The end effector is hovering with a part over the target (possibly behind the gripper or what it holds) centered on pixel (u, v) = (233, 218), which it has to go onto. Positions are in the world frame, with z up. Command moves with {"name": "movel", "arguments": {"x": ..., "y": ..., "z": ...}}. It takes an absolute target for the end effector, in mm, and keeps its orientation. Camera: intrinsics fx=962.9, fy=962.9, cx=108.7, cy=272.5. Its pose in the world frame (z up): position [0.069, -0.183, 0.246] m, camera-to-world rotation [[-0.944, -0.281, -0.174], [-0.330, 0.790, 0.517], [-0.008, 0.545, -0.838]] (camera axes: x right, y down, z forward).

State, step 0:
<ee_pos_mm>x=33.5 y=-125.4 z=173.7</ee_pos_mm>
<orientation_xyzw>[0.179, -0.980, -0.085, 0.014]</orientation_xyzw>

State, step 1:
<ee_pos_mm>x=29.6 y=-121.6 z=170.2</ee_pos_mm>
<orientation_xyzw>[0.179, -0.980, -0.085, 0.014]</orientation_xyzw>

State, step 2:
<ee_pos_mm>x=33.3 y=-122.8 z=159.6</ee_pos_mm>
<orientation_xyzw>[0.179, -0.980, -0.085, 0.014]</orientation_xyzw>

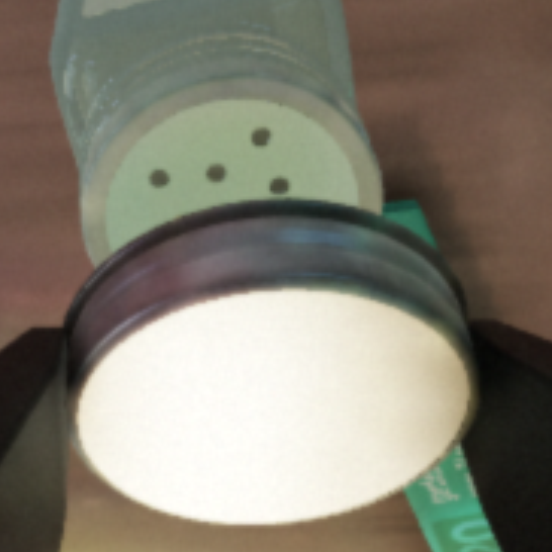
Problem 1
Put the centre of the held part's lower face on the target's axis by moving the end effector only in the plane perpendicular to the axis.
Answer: {"name": "movel", "arguments": {"x": 35.7, "y": -126.3, "z": 159.6}}
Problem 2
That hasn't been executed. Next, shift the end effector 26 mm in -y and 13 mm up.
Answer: {"name": "movel", "arguments": {"x": 33.3, "y": -148.8, "z": 172.6}}
